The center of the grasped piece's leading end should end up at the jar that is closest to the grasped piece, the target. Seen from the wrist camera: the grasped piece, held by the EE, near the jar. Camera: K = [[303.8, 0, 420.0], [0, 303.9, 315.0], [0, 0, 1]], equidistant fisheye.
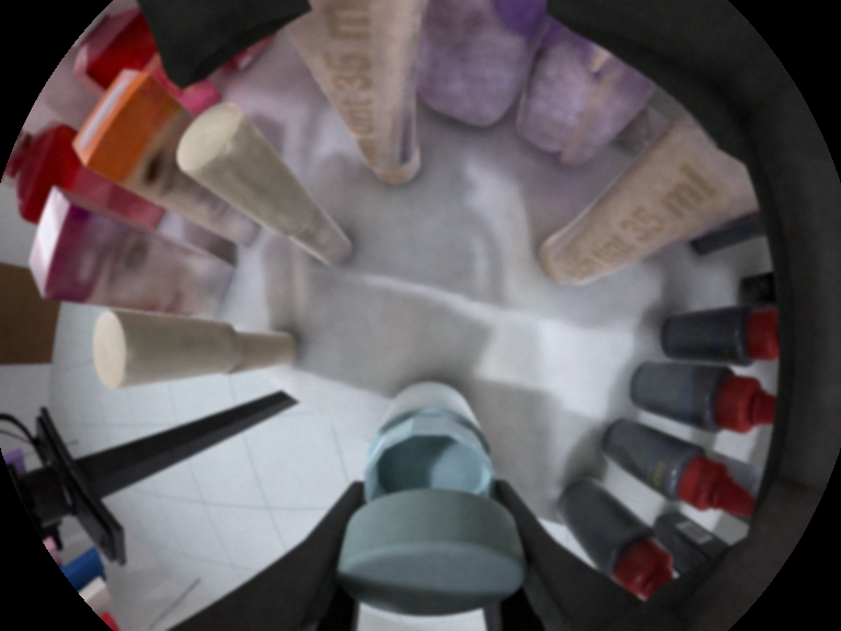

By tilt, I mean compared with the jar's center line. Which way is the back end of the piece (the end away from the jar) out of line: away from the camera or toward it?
Away from the camera
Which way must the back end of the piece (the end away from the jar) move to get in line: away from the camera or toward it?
Toward it
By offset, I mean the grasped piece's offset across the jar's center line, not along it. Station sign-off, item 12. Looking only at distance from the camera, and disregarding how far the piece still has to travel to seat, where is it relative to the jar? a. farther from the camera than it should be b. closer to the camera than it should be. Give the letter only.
a
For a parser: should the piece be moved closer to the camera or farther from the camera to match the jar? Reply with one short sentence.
It should be moved closer to the camera.
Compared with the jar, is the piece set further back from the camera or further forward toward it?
Further back
